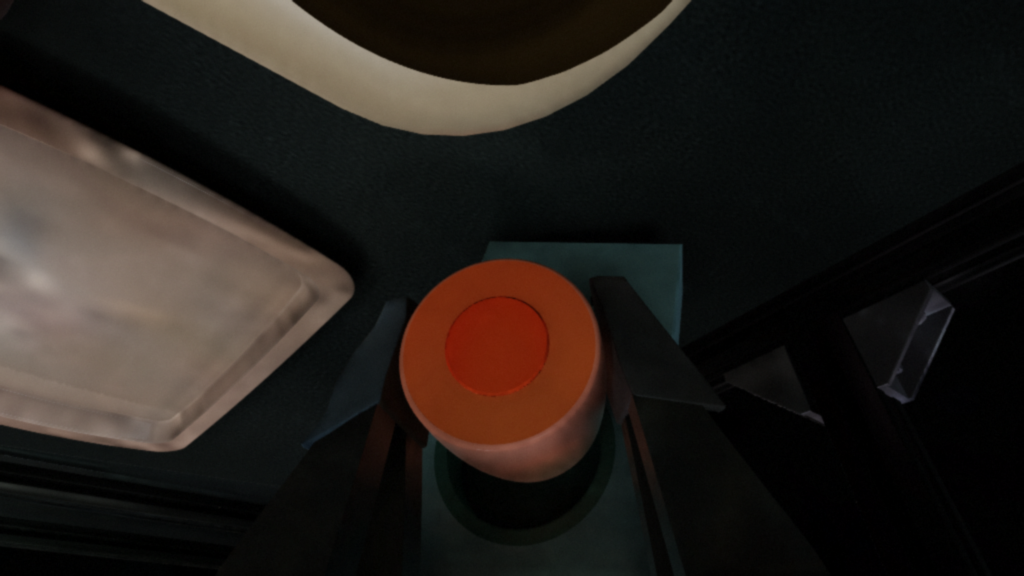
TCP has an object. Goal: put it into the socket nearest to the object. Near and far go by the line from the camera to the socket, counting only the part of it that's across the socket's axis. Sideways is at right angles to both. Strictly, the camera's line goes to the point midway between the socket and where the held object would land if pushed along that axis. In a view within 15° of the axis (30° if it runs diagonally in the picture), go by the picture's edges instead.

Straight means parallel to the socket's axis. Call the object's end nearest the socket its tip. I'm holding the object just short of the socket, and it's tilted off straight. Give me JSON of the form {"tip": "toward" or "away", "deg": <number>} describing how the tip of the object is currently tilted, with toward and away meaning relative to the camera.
{"tip": "away", "deg": 12}

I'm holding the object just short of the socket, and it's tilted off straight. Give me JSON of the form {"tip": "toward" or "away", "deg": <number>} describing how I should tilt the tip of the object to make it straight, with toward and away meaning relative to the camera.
{"tip": "toward", "deg": 12}

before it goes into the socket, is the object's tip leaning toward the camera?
no

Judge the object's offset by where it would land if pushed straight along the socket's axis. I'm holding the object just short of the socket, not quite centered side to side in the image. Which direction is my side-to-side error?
Rightward.

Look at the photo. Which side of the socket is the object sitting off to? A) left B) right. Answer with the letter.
B

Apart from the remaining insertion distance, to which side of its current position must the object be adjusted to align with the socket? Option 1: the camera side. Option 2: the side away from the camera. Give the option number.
1
